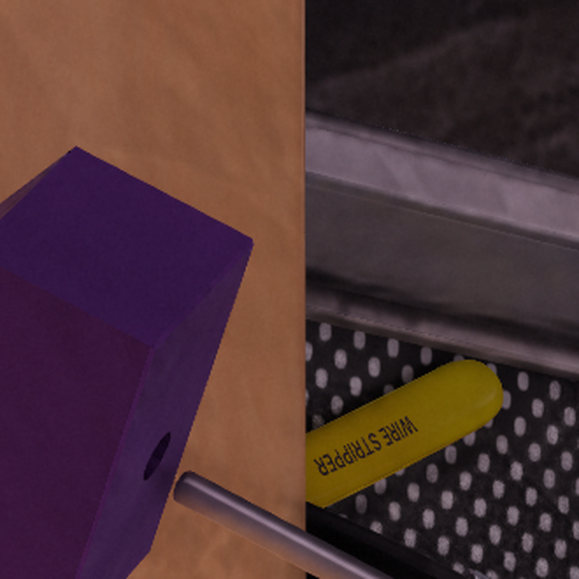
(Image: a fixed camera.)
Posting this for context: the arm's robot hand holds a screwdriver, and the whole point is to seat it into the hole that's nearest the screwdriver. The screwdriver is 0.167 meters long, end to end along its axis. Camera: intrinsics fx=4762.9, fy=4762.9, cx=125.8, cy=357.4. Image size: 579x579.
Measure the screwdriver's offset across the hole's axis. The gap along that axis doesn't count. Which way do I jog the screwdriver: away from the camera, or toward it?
toward
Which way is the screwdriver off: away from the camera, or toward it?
away
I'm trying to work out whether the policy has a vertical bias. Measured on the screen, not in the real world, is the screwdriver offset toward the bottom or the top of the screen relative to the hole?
Bottom
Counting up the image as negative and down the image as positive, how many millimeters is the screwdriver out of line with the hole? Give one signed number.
+2 mm
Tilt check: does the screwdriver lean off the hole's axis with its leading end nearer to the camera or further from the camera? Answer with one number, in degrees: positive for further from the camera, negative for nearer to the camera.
1
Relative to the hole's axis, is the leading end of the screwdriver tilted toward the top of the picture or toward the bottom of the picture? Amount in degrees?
0°
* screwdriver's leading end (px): (178, 483)
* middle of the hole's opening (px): (157, 456)
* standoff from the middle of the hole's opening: 3 mm
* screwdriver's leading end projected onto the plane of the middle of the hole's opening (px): (159, 473)
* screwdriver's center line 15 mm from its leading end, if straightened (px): (274, 535)
